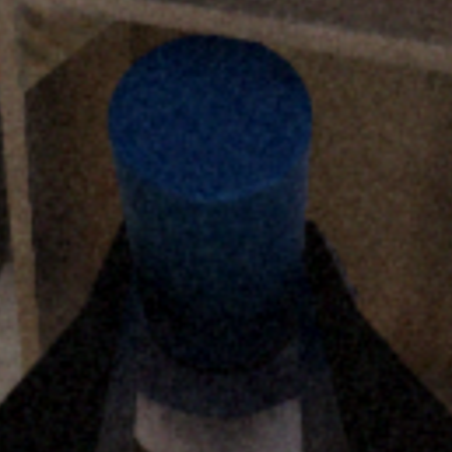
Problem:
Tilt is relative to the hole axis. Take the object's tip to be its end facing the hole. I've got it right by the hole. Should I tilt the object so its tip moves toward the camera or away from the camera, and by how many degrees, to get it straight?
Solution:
Tip toward the camera, 2°
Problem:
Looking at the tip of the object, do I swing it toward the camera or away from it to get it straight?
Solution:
Toward
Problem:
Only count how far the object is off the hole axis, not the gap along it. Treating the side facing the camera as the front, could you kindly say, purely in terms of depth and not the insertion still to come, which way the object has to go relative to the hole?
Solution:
Toward the back
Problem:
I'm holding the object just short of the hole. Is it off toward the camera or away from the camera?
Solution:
It's off toward the camera.
